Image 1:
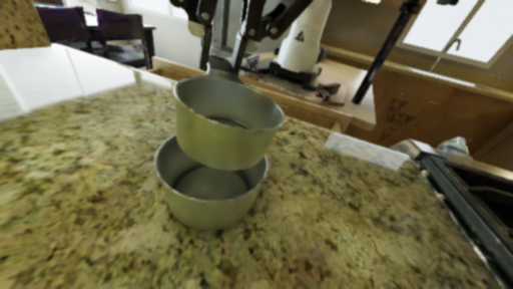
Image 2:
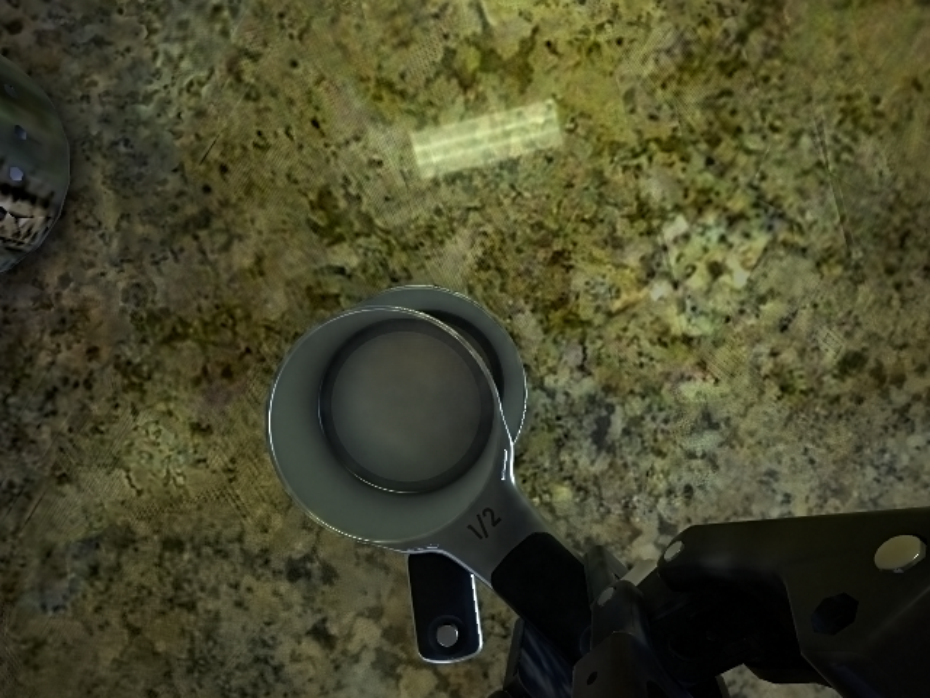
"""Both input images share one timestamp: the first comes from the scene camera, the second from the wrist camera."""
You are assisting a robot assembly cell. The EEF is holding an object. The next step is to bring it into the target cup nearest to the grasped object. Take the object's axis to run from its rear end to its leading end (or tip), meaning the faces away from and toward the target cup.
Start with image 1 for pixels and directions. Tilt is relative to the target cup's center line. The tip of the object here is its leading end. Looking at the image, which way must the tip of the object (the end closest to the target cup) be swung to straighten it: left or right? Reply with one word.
right
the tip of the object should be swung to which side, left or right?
right
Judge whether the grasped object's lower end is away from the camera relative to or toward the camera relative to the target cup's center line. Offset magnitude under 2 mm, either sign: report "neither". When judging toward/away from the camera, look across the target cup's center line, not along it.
neither
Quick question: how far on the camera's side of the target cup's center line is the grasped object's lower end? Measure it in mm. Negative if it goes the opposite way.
-1
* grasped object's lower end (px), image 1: (223, 140)
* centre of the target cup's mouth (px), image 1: (216, 155)
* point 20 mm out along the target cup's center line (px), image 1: (217, 135)
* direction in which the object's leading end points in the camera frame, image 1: [-0.30, 0.78, 0.55]
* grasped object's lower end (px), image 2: (405, 406)
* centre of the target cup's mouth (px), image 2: (417, 393)
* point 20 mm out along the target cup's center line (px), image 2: (412, 397)
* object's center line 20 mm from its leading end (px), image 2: (392, 417)
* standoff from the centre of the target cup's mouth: 15 mm
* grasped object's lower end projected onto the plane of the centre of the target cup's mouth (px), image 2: (410, 402)
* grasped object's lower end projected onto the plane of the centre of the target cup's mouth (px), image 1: (222, 154)
